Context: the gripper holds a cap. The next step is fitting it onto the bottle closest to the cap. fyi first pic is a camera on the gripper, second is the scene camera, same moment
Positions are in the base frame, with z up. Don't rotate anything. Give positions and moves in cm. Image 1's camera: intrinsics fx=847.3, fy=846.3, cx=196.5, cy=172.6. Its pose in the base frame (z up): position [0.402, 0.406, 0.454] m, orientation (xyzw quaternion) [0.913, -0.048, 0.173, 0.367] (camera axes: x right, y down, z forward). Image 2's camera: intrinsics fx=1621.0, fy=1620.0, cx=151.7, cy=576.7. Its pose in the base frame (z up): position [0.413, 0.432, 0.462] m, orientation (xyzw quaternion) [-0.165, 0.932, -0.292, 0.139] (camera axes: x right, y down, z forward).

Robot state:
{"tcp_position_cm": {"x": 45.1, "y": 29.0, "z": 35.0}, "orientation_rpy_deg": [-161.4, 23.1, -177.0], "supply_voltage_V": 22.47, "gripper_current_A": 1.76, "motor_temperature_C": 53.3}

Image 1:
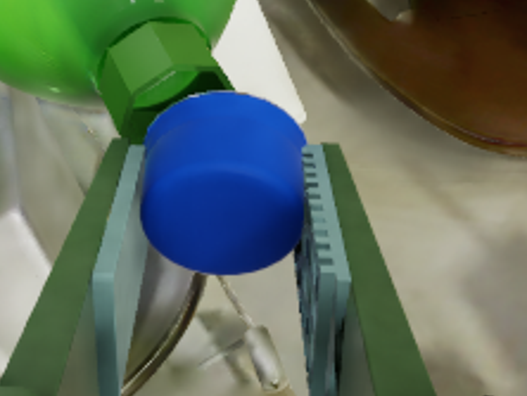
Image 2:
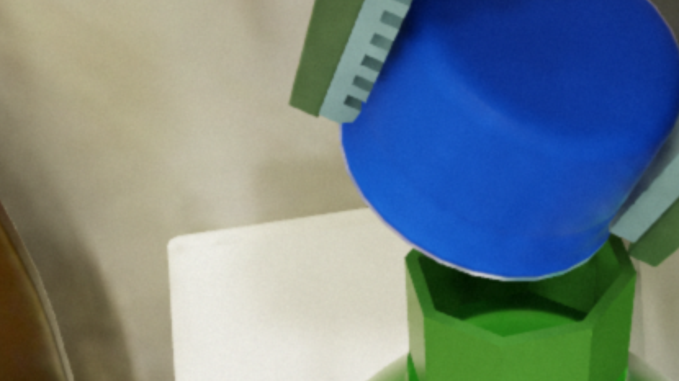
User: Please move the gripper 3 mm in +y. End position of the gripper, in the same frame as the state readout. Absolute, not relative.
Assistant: {"x": 45.1, "y": 29.3, "z": 35.0}
